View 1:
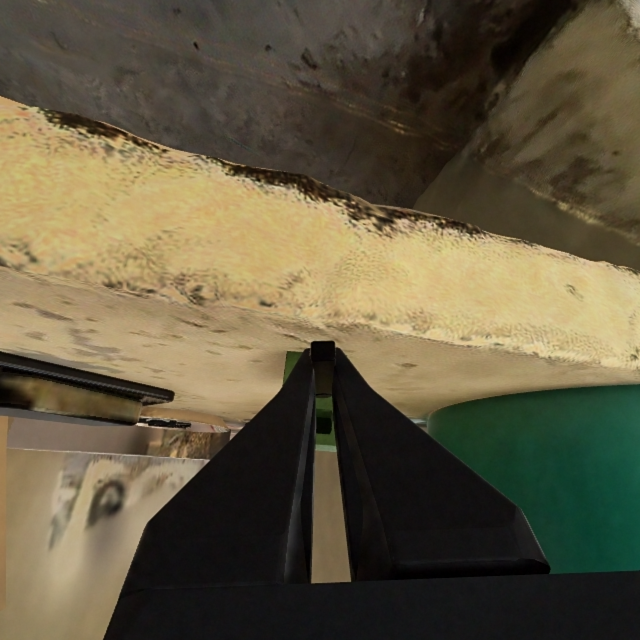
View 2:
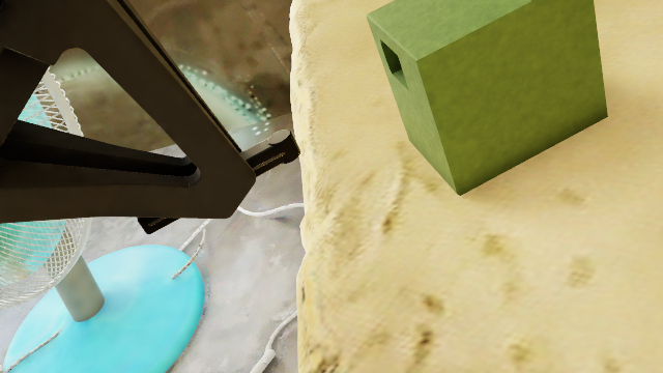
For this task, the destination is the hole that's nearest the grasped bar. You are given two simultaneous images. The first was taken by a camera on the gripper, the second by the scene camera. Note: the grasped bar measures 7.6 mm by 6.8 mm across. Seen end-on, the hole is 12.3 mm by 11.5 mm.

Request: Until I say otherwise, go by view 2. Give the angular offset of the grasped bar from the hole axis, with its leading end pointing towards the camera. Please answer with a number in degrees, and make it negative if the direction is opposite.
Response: 0
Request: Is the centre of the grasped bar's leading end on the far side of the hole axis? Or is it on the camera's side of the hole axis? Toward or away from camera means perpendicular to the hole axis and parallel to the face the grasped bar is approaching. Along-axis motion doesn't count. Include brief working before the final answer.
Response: Leading end at [295, 139], hole at [394, 64]
Gap along the axis ≈ 32.0 mm
Pushed straight in, it lands at [399, 85]
Its miss has a component of 4.6 px away from the camera
Scale that way ≈ 0.82 px/mm
Offset = 4.6 / 0.82 = 5.6 mm
Answer: Far side
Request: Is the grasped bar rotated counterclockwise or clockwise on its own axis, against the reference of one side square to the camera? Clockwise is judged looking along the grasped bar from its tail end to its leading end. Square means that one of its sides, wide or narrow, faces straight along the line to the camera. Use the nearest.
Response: Clockwise
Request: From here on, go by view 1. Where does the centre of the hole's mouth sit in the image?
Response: [319, 421]
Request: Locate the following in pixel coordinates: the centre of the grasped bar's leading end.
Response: [324, 390]
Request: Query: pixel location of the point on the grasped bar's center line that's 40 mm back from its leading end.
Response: [323, 357]
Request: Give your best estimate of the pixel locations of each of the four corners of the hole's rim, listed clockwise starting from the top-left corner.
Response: [308, 407], [333, 409], [331, 434], [305, 432]
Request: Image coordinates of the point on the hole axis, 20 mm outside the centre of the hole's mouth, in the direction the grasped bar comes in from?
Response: [318, 414]
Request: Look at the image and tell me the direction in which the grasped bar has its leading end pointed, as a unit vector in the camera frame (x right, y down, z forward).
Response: [0.02, 0.43, 0.90]
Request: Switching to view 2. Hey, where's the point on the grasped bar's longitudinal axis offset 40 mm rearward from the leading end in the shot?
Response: [163, 210]
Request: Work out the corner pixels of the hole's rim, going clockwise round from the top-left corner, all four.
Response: [378, 37], [397, 55], [409, 91], [390, 72]
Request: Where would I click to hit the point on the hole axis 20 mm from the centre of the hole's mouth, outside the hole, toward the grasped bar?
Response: [327, 99]
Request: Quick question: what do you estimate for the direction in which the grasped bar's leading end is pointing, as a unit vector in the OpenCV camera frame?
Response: [0.88, -0.48, 0.07]
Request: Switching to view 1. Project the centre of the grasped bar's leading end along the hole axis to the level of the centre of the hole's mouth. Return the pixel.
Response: [324, 404]
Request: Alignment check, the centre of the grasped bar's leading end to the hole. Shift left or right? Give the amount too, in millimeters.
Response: Left, 2.3 mm
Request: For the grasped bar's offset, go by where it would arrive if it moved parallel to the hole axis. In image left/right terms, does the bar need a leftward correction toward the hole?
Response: Yes
